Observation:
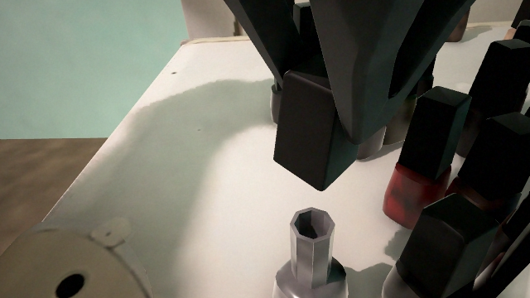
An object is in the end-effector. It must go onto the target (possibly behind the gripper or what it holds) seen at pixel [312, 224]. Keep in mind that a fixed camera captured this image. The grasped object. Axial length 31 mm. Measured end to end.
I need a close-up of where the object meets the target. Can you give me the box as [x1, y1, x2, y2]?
[220, 38, 480, 298]
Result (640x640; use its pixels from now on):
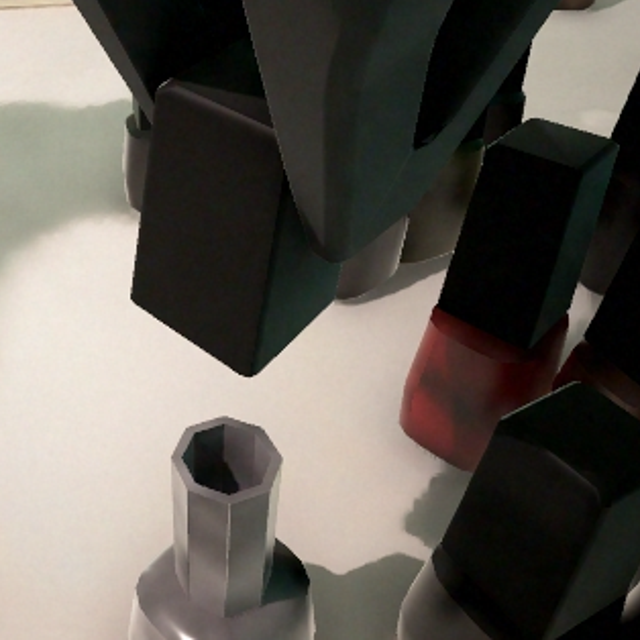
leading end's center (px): (233, 296)
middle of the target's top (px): (226, 457)
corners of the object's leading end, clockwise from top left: (125, 298), (219, 226), (340, 294), (249, 382)
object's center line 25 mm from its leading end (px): (259, 130)
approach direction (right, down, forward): [0.07, 0.79, 0.60]
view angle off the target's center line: 39.0°
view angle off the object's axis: 45.2°
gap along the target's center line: 2.2 cm
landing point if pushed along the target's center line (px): (229, 411)
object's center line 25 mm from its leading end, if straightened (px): (239, 117)
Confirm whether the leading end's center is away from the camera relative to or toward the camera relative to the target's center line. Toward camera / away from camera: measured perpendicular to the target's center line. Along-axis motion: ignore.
away
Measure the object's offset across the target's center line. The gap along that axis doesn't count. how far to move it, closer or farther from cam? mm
closer, 8 mm
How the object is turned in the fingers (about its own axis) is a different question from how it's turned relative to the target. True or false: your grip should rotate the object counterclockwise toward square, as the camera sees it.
False
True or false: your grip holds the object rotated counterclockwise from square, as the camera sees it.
True
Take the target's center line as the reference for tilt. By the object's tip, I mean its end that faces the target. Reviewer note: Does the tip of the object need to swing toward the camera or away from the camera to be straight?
The tip needs to swing 6.0° toward the camera.
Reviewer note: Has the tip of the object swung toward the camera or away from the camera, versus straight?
The tip has swung 6.0° away from the camera.
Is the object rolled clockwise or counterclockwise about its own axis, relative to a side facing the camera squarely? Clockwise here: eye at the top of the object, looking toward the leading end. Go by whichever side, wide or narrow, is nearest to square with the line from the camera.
clockwise
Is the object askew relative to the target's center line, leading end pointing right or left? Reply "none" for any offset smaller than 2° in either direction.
left
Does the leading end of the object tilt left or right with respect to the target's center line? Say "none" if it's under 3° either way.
left
